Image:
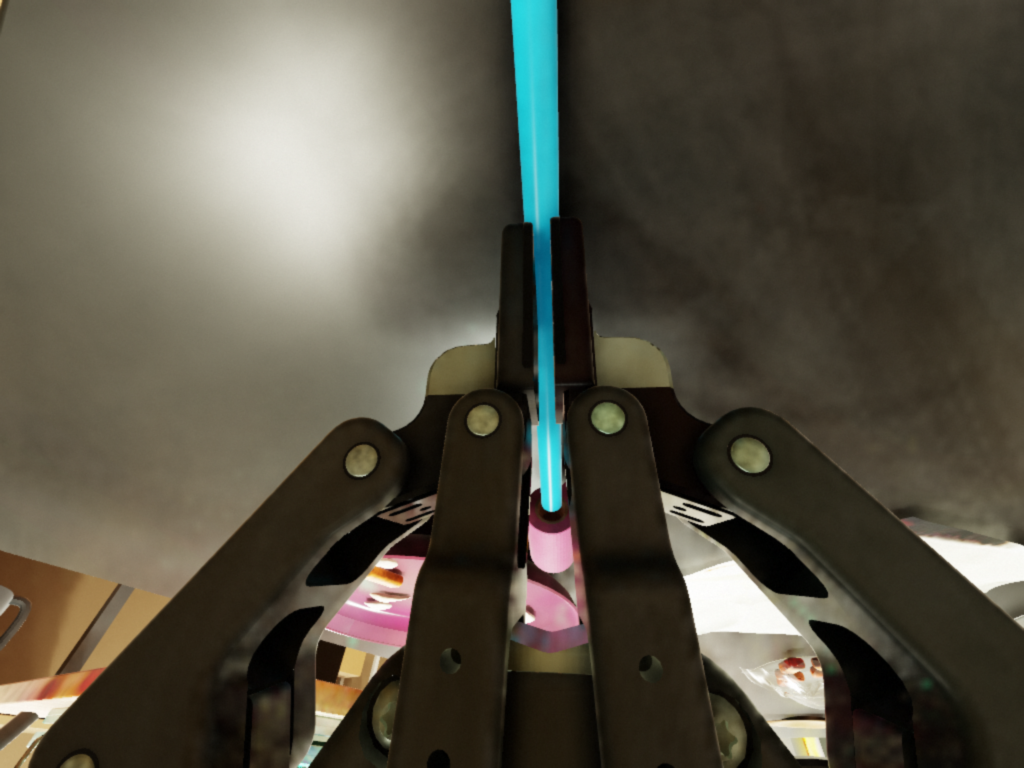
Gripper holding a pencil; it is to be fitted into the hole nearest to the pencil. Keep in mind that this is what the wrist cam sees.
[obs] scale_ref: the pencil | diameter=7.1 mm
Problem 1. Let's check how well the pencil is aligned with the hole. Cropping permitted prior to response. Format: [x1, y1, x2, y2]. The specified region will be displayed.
[500, 440, 610, 550]
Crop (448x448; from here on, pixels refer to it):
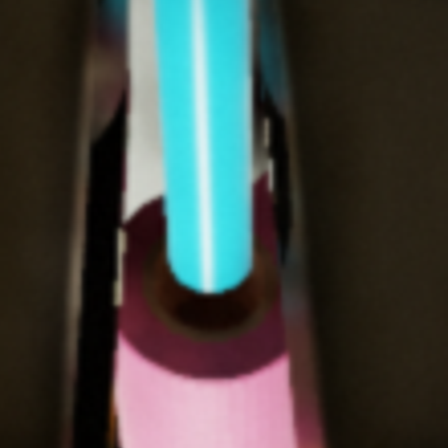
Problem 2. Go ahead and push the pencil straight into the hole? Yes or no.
No. Tilt the pencil's back end 7° closer to the camera, pivoting on its leading end. Then slide it straight in.
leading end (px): (210, 258)
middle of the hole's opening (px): (209, 278)
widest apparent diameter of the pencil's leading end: 83 px
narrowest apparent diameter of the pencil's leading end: 70 px
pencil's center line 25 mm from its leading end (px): (203, 64)
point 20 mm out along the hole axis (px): (205, 155)
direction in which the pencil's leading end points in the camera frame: [0.08, 0.78, 0.62]
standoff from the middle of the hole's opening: 3.7 mm
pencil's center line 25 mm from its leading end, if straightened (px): (205, 94)
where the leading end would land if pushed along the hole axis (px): (211, 279)
